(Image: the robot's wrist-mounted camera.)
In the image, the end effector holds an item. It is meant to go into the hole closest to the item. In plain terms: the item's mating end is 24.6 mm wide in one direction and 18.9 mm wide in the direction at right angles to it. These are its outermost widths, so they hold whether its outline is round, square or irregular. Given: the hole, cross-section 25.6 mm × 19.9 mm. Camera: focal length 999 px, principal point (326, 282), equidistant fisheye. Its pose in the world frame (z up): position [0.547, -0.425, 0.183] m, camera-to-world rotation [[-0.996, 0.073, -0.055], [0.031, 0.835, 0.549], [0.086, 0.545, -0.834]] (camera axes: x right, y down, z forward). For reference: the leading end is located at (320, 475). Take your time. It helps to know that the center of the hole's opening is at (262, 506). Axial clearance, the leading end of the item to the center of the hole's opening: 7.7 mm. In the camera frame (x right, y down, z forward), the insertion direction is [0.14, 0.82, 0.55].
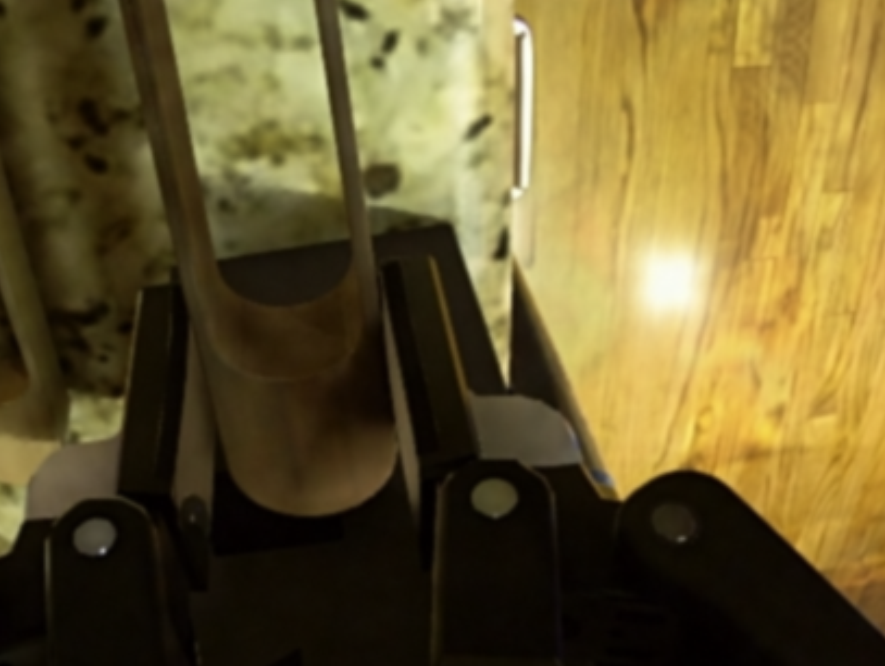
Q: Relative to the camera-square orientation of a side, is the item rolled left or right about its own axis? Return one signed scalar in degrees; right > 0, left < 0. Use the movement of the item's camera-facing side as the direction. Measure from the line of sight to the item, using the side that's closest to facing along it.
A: -4.5
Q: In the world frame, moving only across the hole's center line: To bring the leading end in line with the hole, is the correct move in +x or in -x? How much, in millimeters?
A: 10.5 mm +x
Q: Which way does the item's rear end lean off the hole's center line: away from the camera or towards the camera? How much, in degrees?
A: 1.4° away
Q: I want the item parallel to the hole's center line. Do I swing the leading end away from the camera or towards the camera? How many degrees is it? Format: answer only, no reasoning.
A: 1.4° away
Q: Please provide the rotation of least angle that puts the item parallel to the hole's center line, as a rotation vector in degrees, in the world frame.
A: [-1, 0, 1]
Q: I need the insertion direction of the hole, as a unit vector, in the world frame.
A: [-0.11, 0.99, 0.00]
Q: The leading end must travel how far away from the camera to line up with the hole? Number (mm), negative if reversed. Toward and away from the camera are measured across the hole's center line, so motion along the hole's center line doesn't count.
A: 3.9
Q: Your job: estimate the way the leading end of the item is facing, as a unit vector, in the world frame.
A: [-0.10, 0.99, 0.03]
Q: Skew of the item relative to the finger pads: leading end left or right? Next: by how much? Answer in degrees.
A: 1.9° right
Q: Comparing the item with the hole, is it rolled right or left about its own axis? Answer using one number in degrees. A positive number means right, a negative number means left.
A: -0.5
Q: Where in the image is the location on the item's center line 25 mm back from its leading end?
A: (296, 348)
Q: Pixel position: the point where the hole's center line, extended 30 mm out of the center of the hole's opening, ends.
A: (225, 366)
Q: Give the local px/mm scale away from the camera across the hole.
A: 4.3
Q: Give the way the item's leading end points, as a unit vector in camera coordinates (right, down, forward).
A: [0.13, 0.84, 0.53]
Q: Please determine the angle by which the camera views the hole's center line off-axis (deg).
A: 44.8
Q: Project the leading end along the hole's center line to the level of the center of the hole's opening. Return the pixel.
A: (327, 508)
